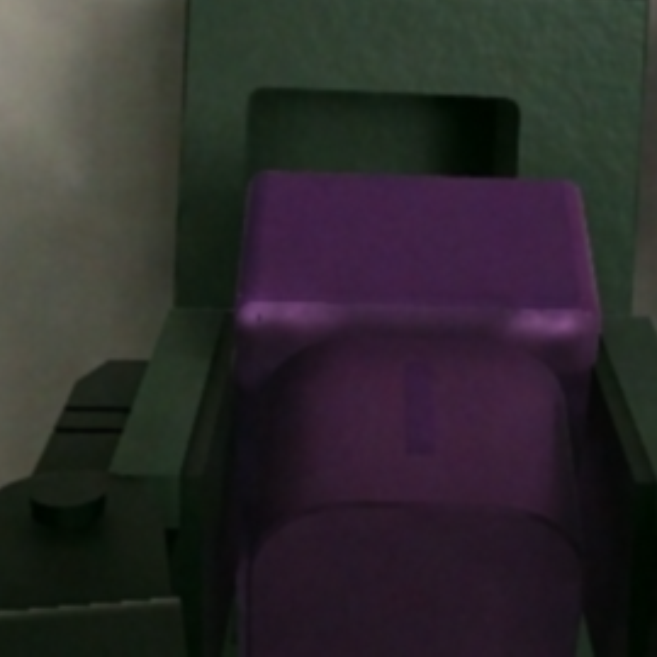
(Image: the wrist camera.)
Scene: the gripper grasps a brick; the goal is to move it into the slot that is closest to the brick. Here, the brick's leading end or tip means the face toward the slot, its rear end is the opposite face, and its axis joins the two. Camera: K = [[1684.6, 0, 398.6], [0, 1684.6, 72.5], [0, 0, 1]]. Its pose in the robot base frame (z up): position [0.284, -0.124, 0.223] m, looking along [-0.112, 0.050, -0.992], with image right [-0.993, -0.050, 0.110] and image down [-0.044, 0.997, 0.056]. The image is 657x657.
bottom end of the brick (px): x=400, y=431
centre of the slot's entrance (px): x=371, y=371
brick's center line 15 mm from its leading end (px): x=401, y=547
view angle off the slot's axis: 14 degrees
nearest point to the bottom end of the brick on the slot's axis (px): x=395, y=429

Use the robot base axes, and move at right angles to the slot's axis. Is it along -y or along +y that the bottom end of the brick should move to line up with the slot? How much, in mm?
0 mm

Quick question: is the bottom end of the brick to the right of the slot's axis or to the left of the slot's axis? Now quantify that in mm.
0 mm

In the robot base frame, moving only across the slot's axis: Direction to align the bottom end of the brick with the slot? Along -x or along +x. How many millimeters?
0 mm

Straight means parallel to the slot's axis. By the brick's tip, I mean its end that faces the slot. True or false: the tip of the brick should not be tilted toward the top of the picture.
True

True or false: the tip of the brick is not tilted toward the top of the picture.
False

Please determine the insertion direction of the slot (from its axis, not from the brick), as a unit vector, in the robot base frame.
[0.00, 0.00, -1.00]

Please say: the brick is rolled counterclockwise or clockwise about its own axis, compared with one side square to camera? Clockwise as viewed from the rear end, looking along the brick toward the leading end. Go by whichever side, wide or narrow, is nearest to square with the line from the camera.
clockwise

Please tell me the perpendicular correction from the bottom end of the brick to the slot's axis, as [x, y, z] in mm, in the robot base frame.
[0.5, -0.2, 0.0]

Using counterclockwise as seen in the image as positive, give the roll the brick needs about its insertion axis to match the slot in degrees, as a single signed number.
-2

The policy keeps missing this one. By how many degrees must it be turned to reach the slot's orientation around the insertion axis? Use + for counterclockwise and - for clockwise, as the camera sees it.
-2°

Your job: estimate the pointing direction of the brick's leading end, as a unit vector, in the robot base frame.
[-0.06, -0.49, -0.87]

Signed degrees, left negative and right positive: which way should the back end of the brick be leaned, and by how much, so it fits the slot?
+5°
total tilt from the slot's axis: 29 degrees
